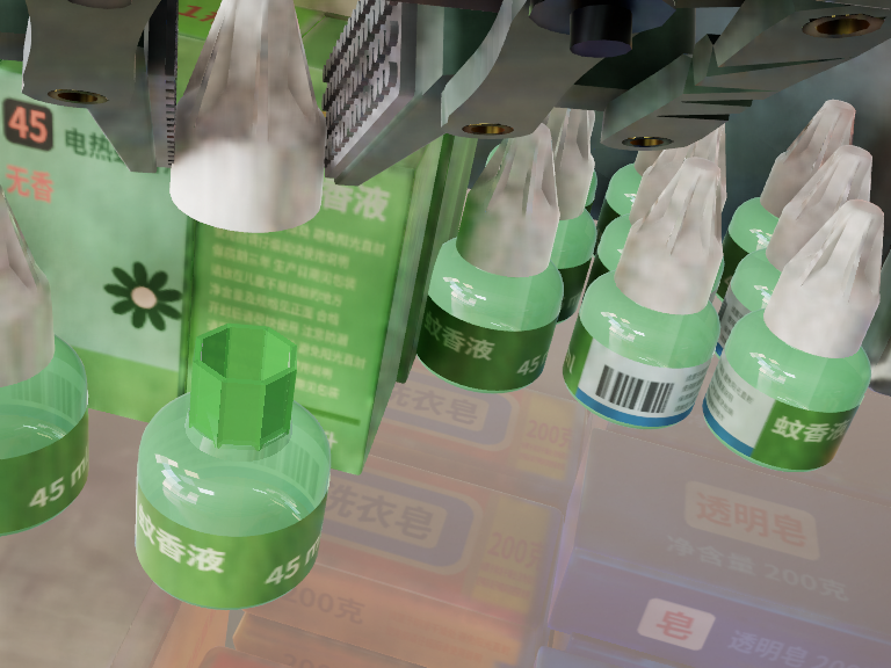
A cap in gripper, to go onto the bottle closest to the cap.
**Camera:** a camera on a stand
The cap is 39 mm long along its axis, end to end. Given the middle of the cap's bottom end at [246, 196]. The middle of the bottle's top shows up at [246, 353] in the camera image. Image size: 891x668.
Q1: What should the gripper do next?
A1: Shift the cap 2.5 mm to the right and 2.1 mm nearer to the camera. Then push it straight on.
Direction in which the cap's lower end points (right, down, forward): [-0.17, 0.81, 0.56]
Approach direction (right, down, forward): [-0.18, 0.82, 0.54]
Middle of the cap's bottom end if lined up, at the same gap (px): [260, 203]
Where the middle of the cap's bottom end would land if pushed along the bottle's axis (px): [233, 345]
